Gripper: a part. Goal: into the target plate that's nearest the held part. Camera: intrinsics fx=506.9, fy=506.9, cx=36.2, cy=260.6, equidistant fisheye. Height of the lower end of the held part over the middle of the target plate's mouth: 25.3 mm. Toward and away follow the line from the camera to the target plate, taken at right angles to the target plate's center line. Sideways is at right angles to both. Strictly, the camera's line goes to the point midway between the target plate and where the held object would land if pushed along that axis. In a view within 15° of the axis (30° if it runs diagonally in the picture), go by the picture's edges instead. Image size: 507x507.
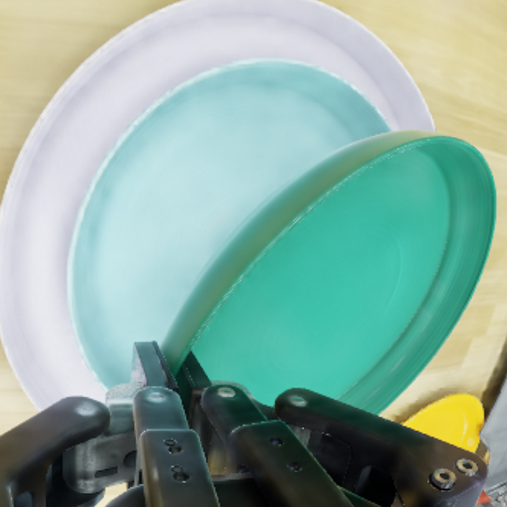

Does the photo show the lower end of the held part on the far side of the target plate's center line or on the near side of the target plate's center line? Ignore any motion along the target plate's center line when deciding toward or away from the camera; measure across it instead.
Far side
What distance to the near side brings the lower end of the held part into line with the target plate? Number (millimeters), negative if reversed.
19
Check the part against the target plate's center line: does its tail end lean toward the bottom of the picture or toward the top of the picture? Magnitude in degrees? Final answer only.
Down, 7°
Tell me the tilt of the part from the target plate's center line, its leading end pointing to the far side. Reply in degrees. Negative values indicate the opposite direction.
-16
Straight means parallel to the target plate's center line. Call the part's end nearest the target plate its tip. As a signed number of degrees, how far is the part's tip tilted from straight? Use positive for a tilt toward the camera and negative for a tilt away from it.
+16°
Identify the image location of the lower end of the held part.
[323, 316]
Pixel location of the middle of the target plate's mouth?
[270, 271]
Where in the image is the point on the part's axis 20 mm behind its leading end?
[351, 347]
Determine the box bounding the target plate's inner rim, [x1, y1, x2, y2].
[72, 64, 412, 433]
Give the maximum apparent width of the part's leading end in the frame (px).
382 px
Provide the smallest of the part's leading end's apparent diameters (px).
196 px
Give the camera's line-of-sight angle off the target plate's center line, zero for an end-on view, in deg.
38°
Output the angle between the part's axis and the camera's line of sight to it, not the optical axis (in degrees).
62°
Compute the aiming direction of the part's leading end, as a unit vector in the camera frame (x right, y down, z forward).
[-0.24, -0.56, 0.79]
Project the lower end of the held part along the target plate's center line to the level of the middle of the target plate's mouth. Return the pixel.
[293, 292]
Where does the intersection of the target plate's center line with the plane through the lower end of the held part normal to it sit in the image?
[300, 294]
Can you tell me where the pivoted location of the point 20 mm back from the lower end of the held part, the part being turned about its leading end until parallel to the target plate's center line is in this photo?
[349, 338]
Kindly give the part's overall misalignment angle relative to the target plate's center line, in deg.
17°
